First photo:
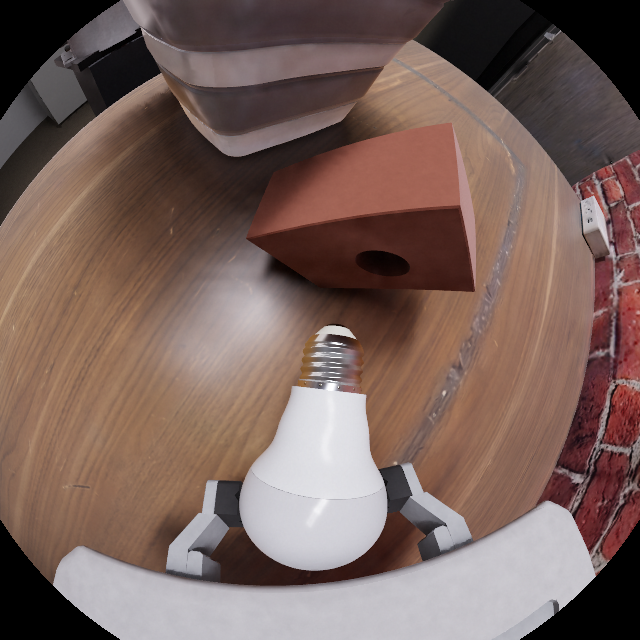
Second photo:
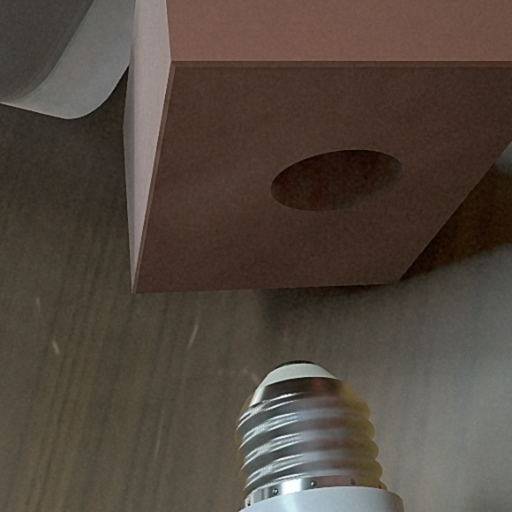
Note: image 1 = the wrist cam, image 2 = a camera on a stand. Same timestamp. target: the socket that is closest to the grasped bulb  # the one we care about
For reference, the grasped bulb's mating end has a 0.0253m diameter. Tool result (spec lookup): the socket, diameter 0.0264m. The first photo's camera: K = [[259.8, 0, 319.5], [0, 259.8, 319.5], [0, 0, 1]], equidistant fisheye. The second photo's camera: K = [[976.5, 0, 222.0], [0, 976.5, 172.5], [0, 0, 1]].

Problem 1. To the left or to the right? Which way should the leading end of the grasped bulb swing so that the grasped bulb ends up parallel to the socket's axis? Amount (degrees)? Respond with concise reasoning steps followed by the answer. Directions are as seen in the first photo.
Leading end at (337, 324)
50 mm back along its center line: (321, 445)
If it were straight, that would be at (309, 440)
The difference has a component of 13.9 px to the right
At about 2.46 px/mm, that's 13.9 / 2.46 = 5.7 mm
Its back end leans asin(5.7 / 50) = 7° that way, so its leading end points to the left
Answer: 7° right

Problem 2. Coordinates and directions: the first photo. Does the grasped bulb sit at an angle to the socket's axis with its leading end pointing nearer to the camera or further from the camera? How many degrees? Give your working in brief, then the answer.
If it were straight, the grasped bulb would be seen about 80° from end-on
It's seen about 74° from end-on
Its back end leans 80 - 74 = 6° nearer to the camera, so its leading end points further from the camera
Answer: 6° further

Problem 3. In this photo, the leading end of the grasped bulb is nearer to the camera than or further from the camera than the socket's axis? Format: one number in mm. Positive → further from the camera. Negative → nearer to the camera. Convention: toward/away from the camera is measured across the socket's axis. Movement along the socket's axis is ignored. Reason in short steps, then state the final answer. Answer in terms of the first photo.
The first photo: leading end at (337, 324), socket at (382, 264)
The second photo: leading end at (294, 366), socket at (337, 182)
Let g be the gap along the axis, d the offset away from the first photo's camera, and s the offset to the right in the first photo
s ≈ -14.3 mm
In the first photo it looks 28.0 mm out along the axis: 0.9 g + 0.43 d + 0.03 s = 28.0
In the second photo it looks -13.6 mm across the axis (right is positive): 0.66 d + 0.75 s = -13.6
Solving: g = 33.7 mm, d = -4.4 mm
Answer: -4.4
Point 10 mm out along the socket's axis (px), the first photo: (378, 283)
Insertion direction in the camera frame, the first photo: [0.23, -0.95, 0.19]
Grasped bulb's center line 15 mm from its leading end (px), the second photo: (305, 443)
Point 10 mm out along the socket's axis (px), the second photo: (344, 228)
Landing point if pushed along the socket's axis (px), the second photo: (273, 206)
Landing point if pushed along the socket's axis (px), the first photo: (352, 254)
